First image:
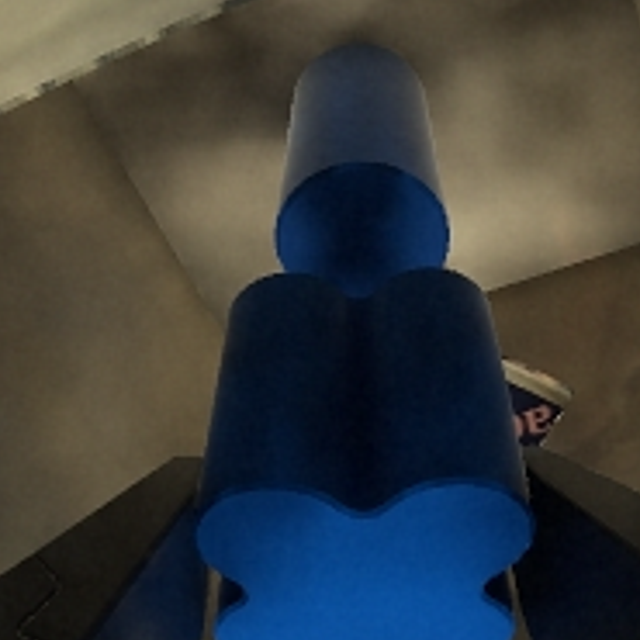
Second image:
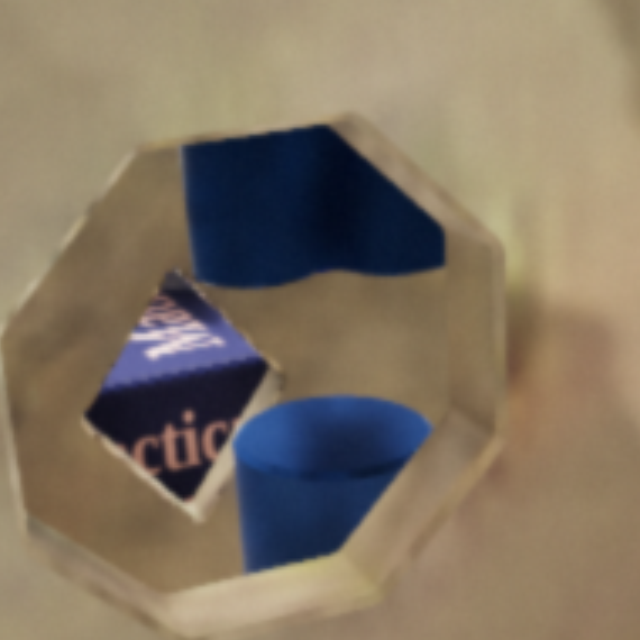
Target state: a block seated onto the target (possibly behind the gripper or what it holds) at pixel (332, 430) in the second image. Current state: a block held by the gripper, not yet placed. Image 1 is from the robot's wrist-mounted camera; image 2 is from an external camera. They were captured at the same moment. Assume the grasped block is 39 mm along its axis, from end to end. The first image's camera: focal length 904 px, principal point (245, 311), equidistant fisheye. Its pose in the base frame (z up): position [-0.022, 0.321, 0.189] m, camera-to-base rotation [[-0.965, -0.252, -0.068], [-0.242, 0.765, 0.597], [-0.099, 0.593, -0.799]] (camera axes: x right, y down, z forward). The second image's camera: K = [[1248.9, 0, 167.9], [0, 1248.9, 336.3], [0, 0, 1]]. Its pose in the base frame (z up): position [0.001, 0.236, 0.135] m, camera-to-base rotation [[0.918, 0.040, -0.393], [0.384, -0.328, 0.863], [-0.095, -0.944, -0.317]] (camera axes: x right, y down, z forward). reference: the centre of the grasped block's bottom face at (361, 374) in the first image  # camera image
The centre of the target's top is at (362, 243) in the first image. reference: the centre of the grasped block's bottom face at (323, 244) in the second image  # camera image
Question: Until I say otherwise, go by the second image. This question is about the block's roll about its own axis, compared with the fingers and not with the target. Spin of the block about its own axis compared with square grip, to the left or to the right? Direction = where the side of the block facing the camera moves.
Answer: Right

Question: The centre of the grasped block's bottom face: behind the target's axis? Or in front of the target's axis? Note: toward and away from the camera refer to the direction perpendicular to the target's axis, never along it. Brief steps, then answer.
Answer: The second image: leading end at (323, 244), target at (332, 430)
The first image: leading end at (361, 374), target at (362, 243)
Let g be the gap along the axis, d the offset away from the second image's camera, and s the offset to the right in the second image
s ≈ 0.2 mm
In the second image it looks 26.3 mm out along the axis: 0.92 g + 0.4 d = 26.3
In the first image it looks 18.8 mm out along the axis: 0.53 g + 0.85 d - 0.03 s = 18.8
Solving: g = 26.0 mm, d = 5.9 mm
=> Behind

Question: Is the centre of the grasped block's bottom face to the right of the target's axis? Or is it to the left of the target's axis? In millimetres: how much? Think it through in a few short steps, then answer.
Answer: Leading end at (323, 244), target at (332, 430)
Gap along the axis ≈ 26.0 mm
Pushed straight on, it lands at (332, 414)
Its miss has a component of 1.1 px to the right
Scale that way ≈ 6.91 px/mm
Offset = 1.1 / 6.91 = 0.2 mm
=> Right, 0.2 mm
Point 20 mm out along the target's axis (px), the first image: (363, 316)
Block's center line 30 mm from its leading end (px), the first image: (363, 532)
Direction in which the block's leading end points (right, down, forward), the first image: [0.09, -0.58, 0.81]
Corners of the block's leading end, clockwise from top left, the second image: (197, 224), (433, 201), (477, 270), (190, 296)
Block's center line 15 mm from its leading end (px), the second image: (315, 139)
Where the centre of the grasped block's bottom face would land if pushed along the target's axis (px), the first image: (360, 273)

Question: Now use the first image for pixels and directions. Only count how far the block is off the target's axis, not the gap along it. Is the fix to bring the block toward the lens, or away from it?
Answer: Toward the lens, 5.9 mm.
